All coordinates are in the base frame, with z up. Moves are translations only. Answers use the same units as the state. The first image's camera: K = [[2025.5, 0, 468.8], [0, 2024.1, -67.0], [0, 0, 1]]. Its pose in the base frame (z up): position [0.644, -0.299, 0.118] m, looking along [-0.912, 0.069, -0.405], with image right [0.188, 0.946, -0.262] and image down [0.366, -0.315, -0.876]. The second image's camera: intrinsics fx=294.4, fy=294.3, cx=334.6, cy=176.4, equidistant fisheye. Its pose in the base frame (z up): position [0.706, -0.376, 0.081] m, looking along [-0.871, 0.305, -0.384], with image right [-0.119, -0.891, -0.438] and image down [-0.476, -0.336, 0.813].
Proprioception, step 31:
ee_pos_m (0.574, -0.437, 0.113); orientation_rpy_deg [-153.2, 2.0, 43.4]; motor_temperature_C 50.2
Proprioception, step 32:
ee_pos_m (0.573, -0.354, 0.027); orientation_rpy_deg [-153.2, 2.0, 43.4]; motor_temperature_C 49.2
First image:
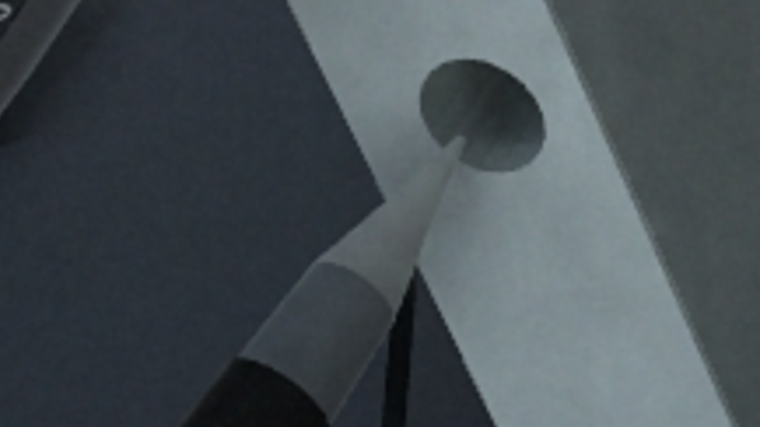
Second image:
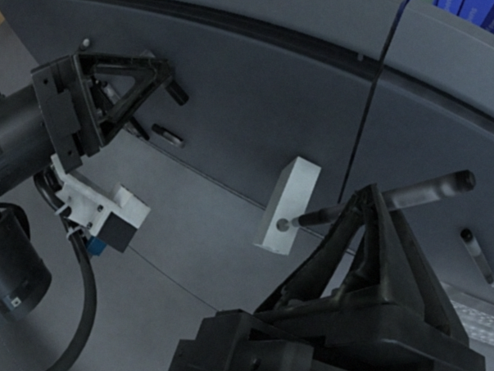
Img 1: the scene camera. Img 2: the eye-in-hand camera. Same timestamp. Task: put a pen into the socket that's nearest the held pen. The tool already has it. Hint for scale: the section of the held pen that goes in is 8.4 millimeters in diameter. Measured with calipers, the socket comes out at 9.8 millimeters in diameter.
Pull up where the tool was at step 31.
(0.574, -0.437, 0.113)

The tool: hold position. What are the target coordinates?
(0.573, -0.354, 0.027)

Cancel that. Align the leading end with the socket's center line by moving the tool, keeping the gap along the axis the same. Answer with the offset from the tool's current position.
(0.000, 0.000, 0.000)
